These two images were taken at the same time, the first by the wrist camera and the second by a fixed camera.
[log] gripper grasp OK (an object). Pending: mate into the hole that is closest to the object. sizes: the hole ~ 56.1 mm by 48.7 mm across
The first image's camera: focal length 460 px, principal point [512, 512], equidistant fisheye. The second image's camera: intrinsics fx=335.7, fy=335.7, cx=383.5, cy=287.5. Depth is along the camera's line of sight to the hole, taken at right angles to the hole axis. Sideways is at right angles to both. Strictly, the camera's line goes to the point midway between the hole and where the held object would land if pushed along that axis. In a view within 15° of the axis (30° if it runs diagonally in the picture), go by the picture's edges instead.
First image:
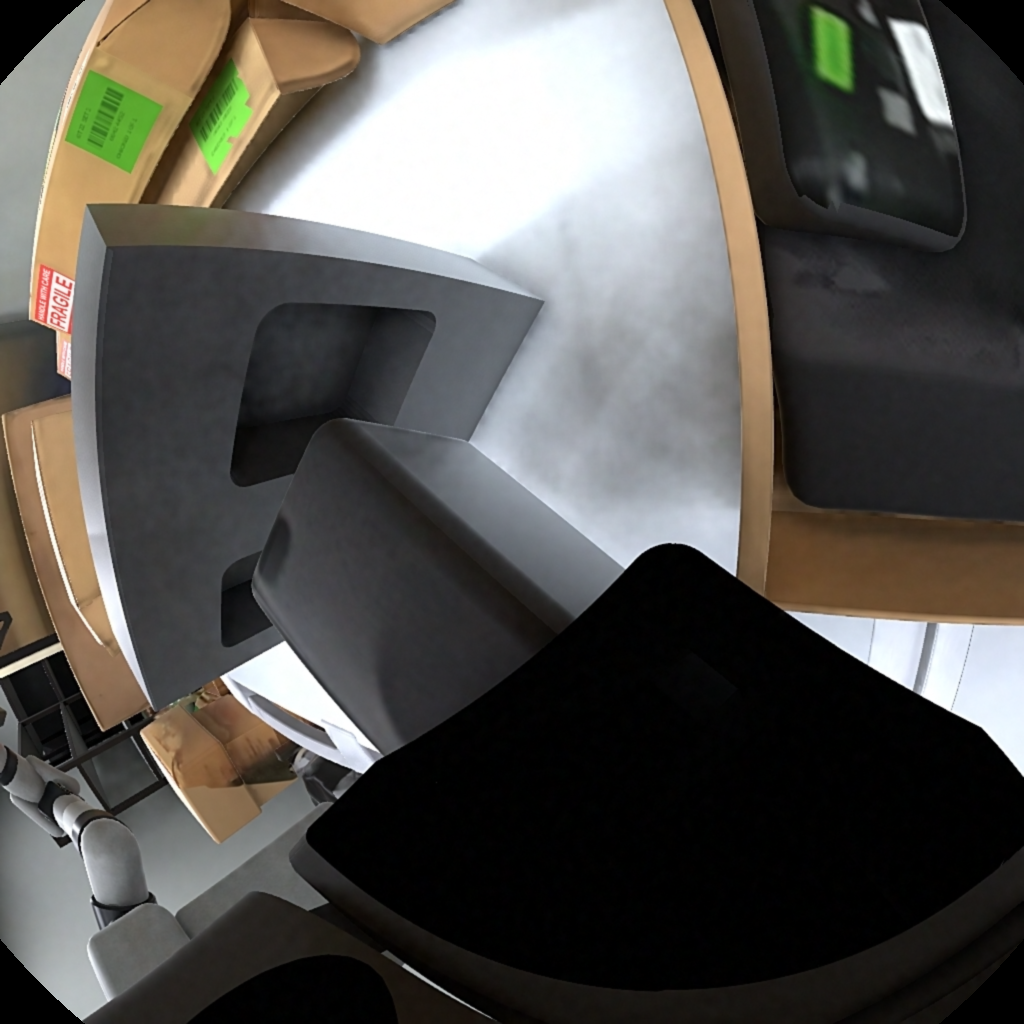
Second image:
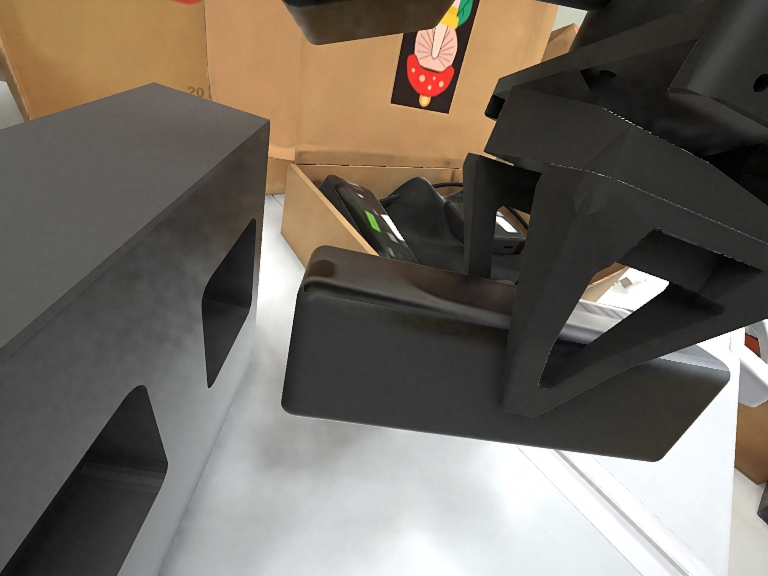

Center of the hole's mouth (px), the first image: [336, 393]
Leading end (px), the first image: [358, 504]
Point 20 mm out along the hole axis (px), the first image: [384, 437]
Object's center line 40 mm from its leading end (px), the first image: [485, 627]
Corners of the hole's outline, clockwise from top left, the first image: [263, 302], [443, 312], [383, 449], [227, 492]
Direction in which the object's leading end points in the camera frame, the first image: [-0.74, -0.61, 0.30]
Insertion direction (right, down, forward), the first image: [-0.73, -0.64, 0.24]
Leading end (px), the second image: [296, 323]
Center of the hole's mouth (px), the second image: [232, 302]
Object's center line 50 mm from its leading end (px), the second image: [427, 344]
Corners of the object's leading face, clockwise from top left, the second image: [313, 243], [297, 344], [278, 415], [296, 290]
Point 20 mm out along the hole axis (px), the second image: [283, 314]
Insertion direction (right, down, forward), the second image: [-0.96, -0.25, -0.15]
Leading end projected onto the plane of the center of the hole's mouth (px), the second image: [219, 305]
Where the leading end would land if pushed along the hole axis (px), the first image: [295, 436]
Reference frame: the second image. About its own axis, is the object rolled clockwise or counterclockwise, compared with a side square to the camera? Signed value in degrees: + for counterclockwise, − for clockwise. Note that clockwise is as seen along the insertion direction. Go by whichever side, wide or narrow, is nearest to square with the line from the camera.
33
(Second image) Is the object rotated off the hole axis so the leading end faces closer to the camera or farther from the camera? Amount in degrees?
0 degrees
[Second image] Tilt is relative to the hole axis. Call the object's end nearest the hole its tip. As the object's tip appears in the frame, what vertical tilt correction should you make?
Tip tilted up
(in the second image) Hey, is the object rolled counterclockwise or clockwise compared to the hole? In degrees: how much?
Clockwise, 15 degrees
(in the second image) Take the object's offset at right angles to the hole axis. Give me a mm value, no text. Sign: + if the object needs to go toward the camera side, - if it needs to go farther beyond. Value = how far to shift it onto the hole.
-15.0
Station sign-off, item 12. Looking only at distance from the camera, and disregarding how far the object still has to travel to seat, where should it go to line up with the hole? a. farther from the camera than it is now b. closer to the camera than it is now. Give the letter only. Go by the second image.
a
